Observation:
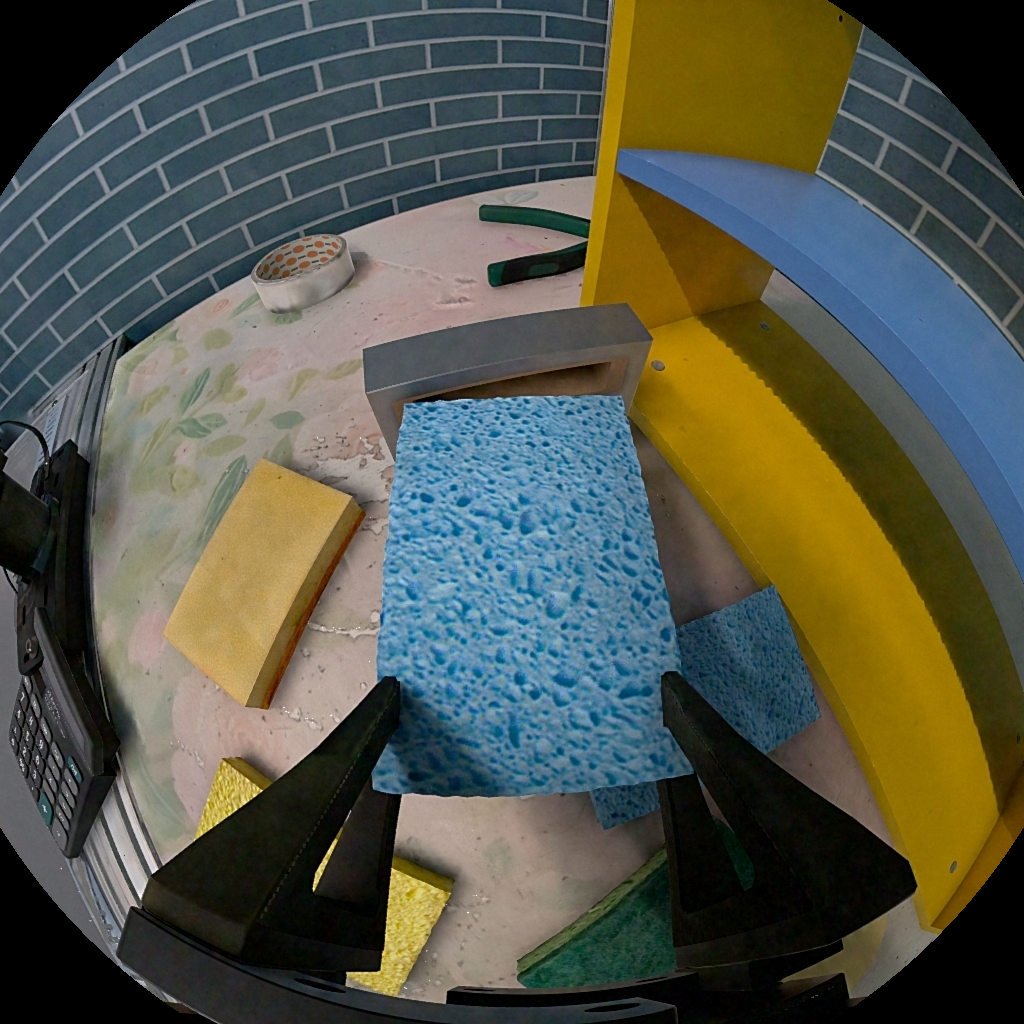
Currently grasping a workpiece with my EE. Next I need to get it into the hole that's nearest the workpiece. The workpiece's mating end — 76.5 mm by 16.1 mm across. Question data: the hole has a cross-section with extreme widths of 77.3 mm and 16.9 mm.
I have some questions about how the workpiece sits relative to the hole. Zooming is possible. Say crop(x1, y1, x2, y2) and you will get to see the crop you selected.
crop(330, 270, 940, 880)
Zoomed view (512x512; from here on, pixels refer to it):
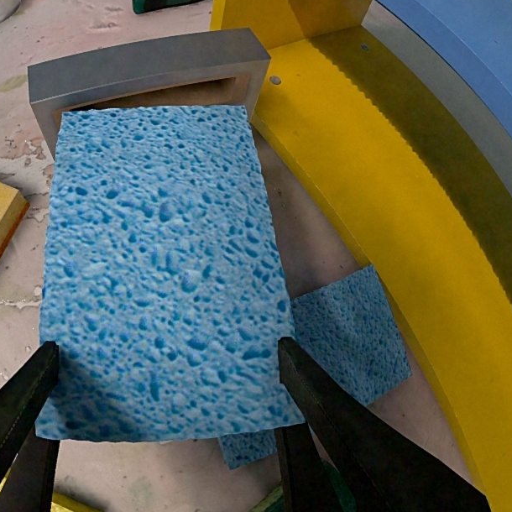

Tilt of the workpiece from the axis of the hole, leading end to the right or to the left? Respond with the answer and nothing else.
right

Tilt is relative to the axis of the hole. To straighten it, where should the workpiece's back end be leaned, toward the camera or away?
It should be leaned away from the camera.

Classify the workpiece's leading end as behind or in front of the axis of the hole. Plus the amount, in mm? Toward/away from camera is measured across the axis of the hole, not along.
4.6 mm in front

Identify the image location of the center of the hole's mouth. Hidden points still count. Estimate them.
(156, 102)

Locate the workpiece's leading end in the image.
(153, 118)

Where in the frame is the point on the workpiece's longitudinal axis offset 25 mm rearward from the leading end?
(156, 165)

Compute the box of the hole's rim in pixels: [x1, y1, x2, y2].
[69, 76, 237, 133]

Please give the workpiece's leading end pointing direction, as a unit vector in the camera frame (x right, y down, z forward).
[-0.04, -0.87, 0.50]

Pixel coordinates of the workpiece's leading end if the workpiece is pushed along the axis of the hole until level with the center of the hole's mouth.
(146, 99)
